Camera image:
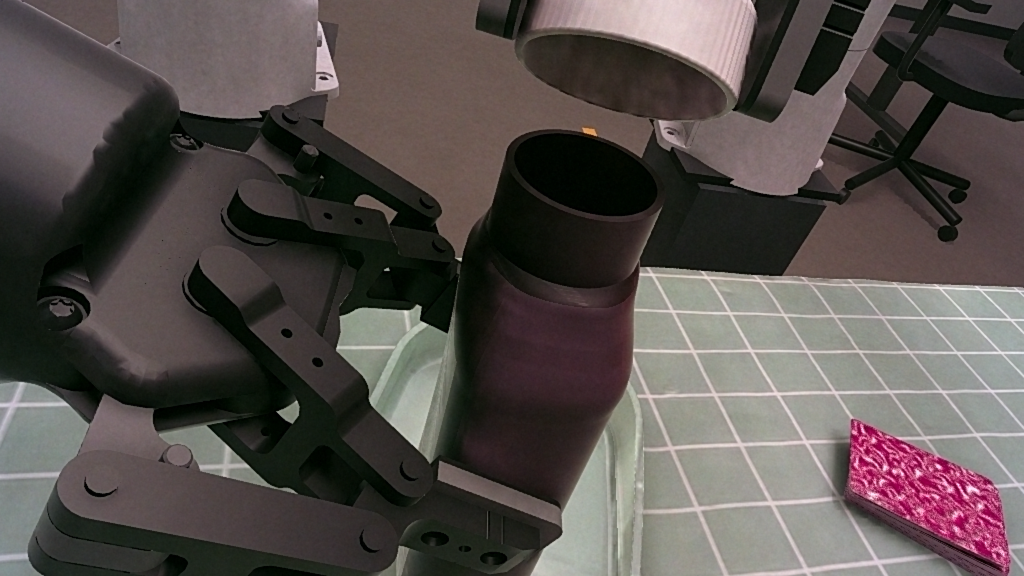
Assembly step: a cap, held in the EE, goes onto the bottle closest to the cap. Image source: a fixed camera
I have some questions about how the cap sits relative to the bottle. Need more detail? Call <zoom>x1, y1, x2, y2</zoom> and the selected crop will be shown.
<zoom>320, 0, 750, 430</zoom>
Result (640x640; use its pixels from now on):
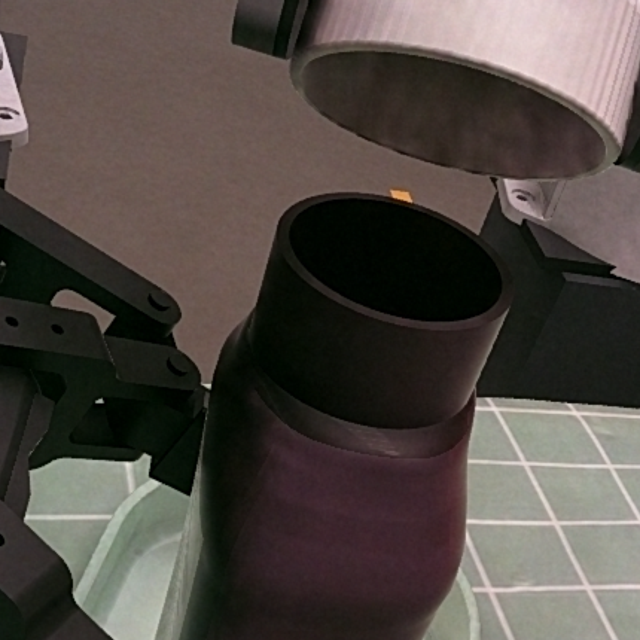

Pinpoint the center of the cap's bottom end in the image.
(448, 122)

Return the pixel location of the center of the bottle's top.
(397, 254)

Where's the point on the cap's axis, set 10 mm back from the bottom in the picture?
(471, 43)

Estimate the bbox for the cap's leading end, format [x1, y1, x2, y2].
[286, 45, 619, 182]

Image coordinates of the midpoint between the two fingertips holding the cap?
(464, 61)

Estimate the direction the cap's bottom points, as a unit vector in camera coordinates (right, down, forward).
[-0.28, 0.96, 0.02]

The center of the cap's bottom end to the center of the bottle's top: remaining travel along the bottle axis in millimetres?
22.3 mm

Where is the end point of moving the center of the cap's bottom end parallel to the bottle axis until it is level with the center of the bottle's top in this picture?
(394, 273)

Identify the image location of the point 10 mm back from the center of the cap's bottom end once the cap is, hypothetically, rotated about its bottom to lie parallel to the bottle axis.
(477, 42)

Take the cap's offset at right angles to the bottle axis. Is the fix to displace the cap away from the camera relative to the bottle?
Yes

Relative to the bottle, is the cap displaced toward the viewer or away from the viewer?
Toward the viewer

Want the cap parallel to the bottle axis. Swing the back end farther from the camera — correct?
no
